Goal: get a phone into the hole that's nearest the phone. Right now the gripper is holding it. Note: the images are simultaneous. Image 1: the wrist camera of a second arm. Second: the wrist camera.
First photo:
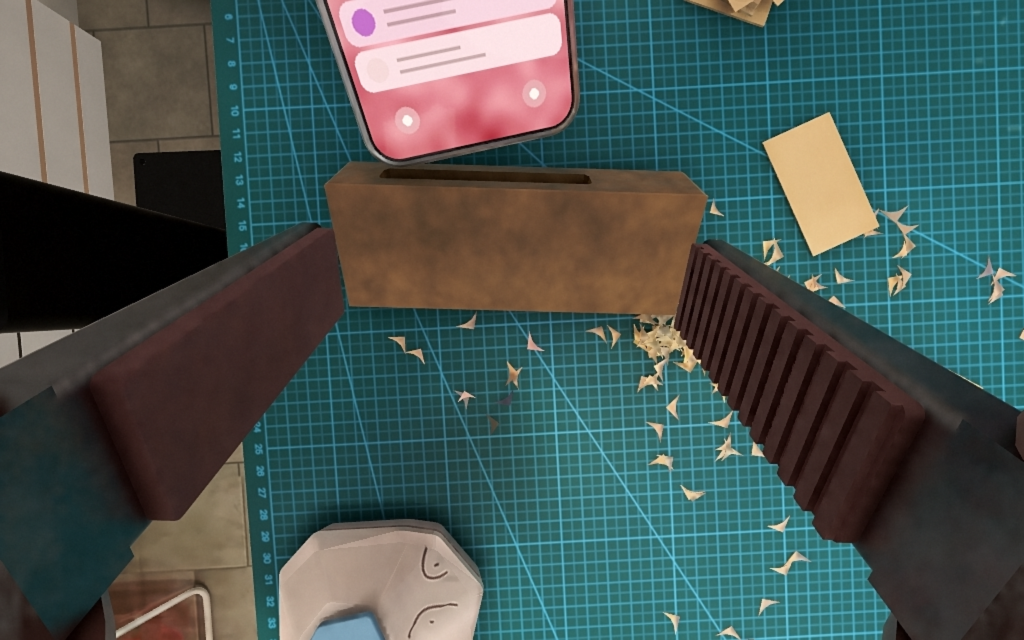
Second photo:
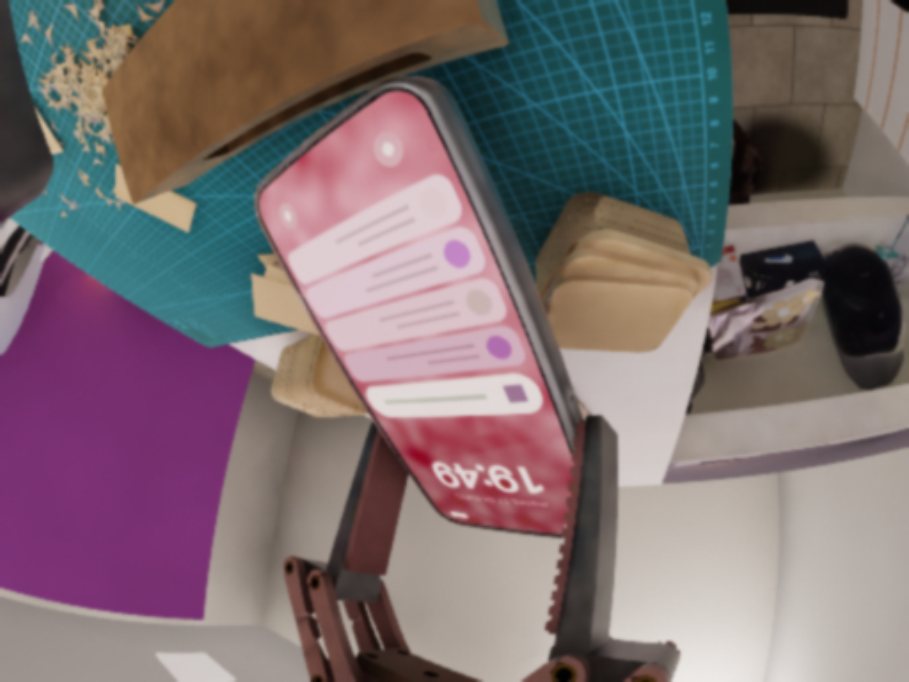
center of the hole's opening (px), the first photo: (486, 176)
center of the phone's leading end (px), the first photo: (478, 149)
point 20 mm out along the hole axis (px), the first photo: (486, 116)
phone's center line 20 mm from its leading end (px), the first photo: (465, 87)
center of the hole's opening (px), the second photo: (296, 109)
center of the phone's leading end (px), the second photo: (319, 134)
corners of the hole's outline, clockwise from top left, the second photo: (200, 161), (416, 51), (436, 58), (226, 154)
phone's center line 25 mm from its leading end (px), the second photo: (359, 215)
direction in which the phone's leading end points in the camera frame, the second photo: [-0.41, -0.84, -0.36]
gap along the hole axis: 9 mm
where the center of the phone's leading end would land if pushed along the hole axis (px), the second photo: (310, 105)
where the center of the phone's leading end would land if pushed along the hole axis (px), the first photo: (478, 173)
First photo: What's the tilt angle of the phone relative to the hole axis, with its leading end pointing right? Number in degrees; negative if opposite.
11
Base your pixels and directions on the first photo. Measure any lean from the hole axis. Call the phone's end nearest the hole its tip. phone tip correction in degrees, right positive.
-11
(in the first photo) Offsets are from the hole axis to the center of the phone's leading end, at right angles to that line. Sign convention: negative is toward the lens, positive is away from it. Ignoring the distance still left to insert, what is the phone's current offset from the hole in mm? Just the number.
3
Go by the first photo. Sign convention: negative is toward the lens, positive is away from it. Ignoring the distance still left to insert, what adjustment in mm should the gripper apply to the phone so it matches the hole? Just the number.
-3
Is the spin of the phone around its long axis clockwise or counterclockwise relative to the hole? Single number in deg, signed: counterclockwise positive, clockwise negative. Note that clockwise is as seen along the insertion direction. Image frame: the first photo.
10
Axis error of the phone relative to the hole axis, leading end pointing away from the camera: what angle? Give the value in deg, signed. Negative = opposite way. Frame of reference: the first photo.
0
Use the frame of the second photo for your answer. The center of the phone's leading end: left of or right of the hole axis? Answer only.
right
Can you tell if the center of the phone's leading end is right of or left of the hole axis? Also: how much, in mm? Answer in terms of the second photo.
right, 4 mm
